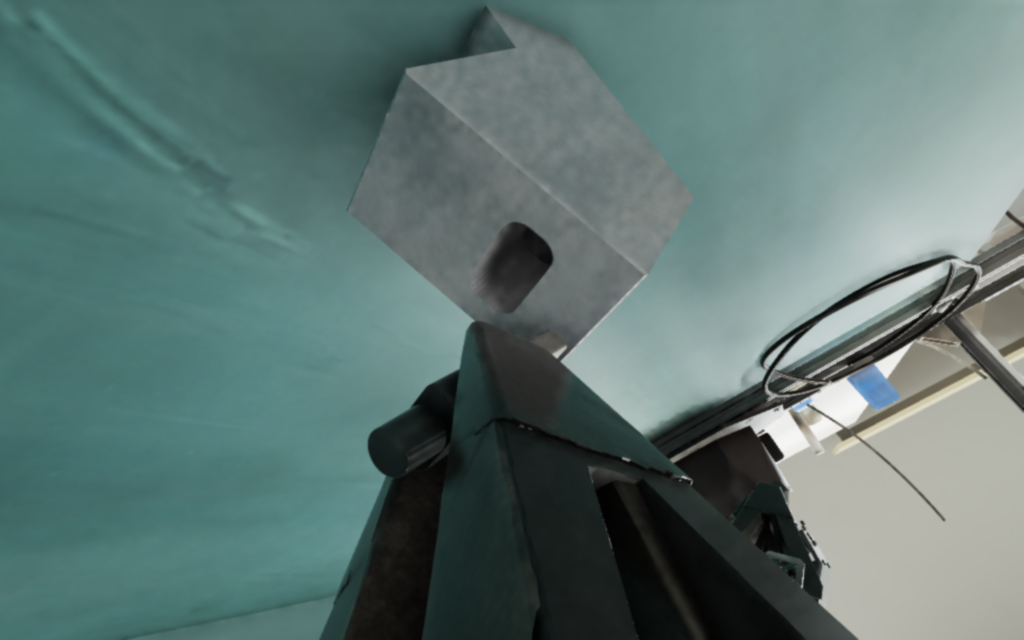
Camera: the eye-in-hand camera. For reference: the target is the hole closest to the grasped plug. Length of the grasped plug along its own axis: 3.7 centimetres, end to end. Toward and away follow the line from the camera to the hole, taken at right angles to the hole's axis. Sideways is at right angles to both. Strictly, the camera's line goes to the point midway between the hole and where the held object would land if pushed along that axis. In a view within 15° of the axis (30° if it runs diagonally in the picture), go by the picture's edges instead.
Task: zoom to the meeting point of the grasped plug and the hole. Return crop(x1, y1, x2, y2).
crop(220, 30, 810, 620)
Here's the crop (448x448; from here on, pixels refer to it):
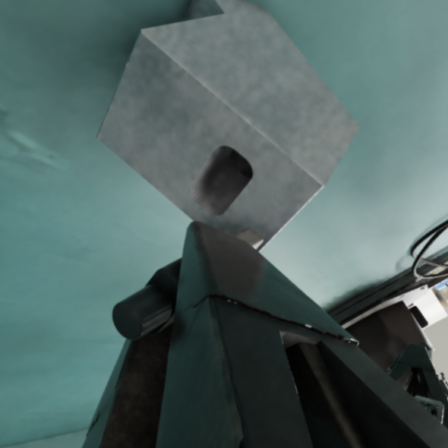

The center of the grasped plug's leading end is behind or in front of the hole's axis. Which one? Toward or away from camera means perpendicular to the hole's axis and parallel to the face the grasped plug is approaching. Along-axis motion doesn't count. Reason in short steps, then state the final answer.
Leading end at (242, 250), hole at (219, 182)
Gap along the axis ≈ 2.9 mm
Pushed straight in, it lands at (246, 243)
Its miss has a component of 27.5 px away from the viewer
Scale that way ≈ 3.54 px/mm
Offset = 27.5 / 3.54 = 7.8 mm
Answer: behind

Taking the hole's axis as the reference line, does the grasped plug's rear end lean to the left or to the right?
left

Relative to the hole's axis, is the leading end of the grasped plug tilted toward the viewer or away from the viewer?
away

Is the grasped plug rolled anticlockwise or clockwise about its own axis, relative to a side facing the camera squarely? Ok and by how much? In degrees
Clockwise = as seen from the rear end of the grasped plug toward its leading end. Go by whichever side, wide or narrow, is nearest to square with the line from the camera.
anticlockwise, 14°

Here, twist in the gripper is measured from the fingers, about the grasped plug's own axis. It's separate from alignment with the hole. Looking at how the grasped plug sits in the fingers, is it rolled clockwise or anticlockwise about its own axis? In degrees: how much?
anticlockwise, 1°
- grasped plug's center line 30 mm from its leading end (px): (155, 303)
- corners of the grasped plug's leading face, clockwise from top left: (250, 225), (264, 240), (234, 273), (221, 259)
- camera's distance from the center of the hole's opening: 9.3 cm
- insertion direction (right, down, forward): [0.43, -0.46, 0.78]
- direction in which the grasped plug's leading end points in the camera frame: [0.52, -0.24, 0.82]
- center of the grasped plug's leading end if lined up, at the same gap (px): (213, 187)
